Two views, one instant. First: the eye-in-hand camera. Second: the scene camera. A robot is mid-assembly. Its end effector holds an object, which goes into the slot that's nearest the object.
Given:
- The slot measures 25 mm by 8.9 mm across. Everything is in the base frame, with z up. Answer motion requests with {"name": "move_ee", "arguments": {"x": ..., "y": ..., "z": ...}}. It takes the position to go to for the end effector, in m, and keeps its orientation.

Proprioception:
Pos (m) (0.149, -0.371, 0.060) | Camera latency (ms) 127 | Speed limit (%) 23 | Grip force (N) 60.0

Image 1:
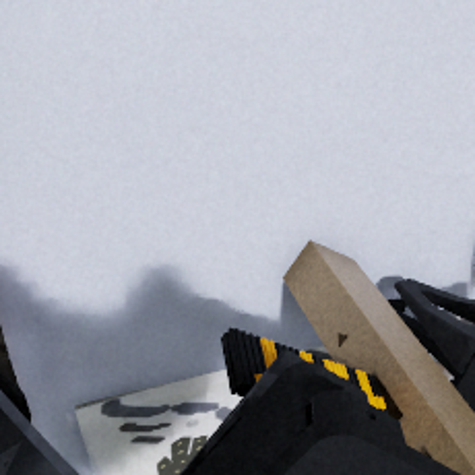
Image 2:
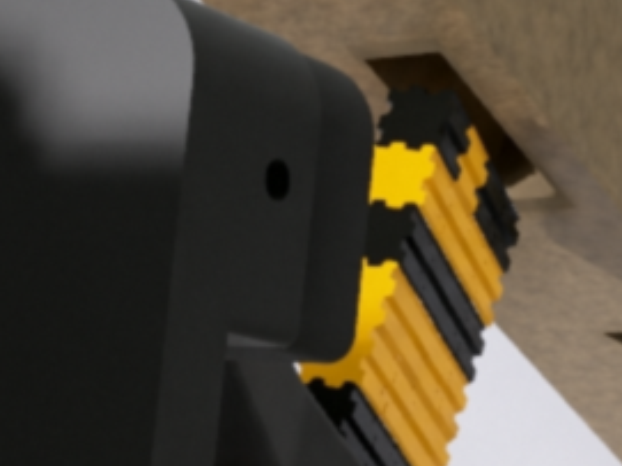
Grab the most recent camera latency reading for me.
127 ms
